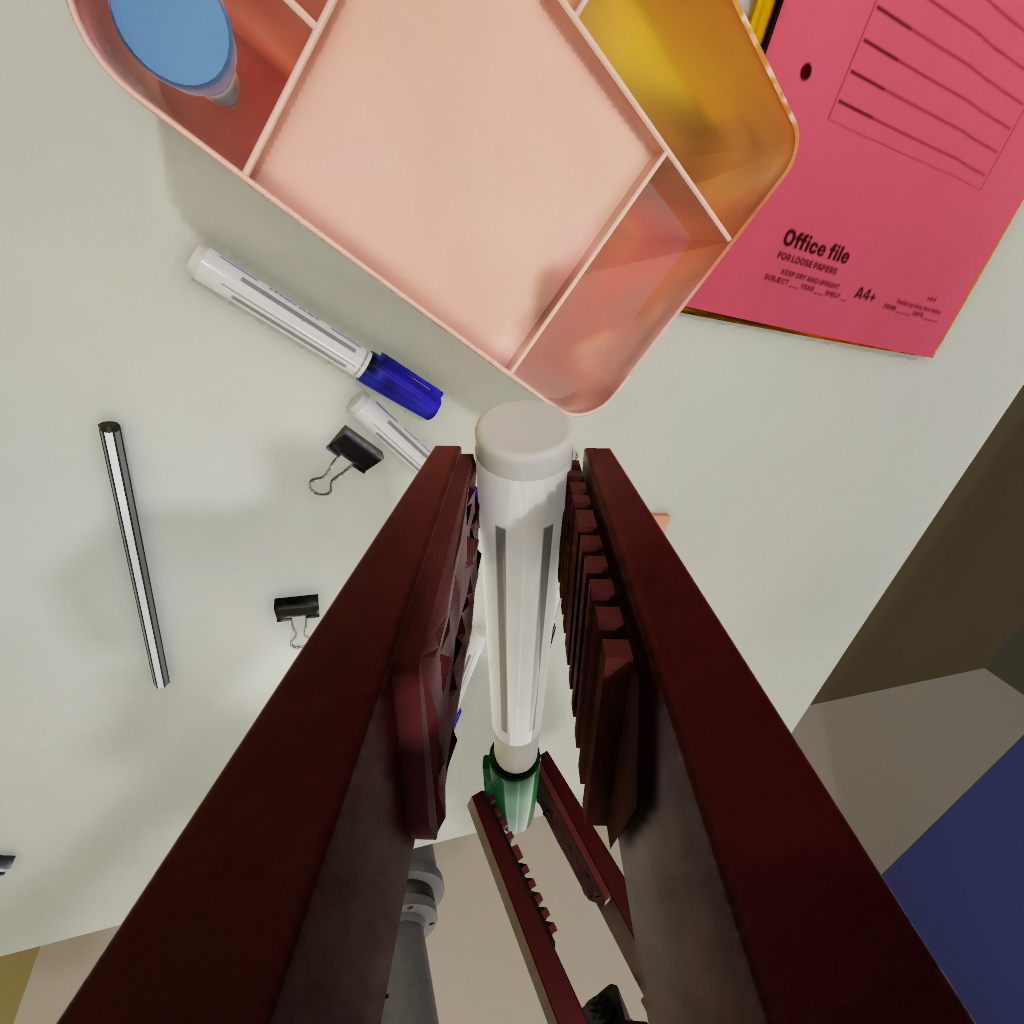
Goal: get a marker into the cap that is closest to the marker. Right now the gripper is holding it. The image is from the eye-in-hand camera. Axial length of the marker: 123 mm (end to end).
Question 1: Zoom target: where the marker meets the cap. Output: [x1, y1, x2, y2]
[390, 630, 580, 820]
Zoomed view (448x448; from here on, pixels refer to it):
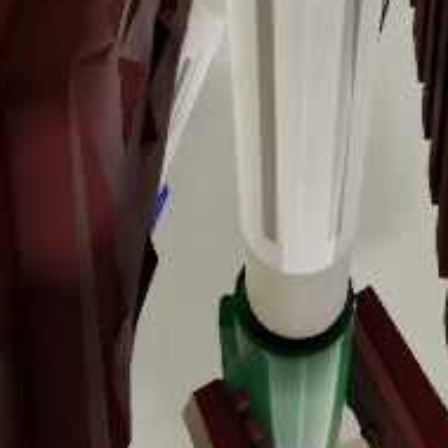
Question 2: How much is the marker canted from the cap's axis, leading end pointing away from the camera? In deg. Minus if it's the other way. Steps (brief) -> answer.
Leading end at [297, 285]
50 mm back along its center line: [301, 111]
If it were straight, that would be at [295, 53]
The difference has a component of 55.5 px closer to the camera
At about 8.34 px/mm, that's 55.5 / 8.34 = 6.7 mm
Its tail end leans asin(6.7 / 50) = 8° that way, so its leading end points farther from the camera
Answer: 8
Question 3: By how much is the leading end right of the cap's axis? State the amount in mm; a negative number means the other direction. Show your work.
Leading end at [297, 285], cap at [293, 295]
Gap along the axis ≈ 1.5 mm
Pushed straight in, it lands at [297, 291]
Its miss has a component of 3.2 px right
Scale that way ≈ 7.57 px/mm
Offset = 3.2 / 7.57 = 0.4 mm
Answer: 0.4
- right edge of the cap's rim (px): [348, 295]
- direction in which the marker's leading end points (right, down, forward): [0.00, 0.70, 0.72]
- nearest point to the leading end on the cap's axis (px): [293, 289]
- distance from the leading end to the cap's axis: 0.7 mm
